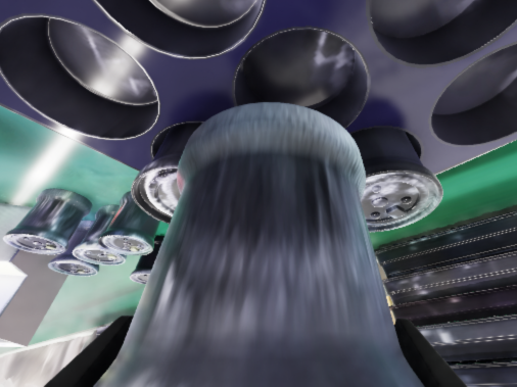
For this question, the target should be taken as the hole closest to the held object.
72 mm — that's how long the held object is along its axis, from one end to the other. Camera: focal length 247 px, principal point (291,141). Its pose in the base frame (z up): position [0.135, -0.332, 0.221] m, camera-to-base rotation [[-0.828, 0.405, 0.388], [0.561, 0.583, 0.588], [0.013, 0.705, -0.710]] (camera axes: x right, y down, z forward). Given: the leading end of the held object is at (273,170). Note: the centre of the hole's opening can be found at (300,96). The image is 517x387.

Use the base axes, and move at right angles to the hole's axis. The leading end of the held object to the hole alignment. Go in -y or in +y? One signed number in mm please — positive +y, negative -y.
6
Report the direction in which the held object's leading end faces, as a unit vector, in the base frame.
[0.00, 0.00, -1.00]
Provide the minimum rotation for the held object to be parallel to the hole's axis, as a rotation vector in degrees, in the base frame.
[0, 0, 0]
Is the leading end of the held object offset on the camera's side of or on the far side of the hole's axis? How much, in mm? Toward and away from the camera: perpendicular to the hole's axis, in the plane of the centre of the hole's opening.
2 mm to the far side
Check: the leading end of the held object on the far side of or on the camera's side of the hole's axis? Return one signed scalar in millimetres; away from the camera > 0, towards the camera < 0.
2
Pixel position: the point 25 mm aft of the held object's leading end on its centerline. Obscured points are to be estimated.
(271,227)
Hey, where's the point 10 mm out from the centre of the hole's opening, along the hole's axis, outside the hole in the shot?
(301,106)
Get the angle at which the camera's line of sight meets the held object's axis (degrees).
52
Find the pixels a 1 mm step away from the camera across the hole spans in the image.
1.5
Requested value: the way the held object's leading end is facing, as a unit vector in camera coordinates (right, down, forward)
[-0.01, -0.71, 0.71]
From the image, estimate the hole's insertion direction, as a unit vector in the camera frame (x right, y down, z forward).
[-0.01, -0.70, 0.71]
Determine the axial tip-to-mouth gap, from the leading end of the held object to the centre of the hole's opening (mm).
51
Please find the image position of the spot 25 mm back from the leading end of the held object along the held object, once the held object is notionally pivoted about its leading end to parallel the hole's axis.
(271,227)
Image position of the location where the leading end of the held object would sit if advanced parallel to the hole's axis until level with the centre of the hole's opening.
(277,99)
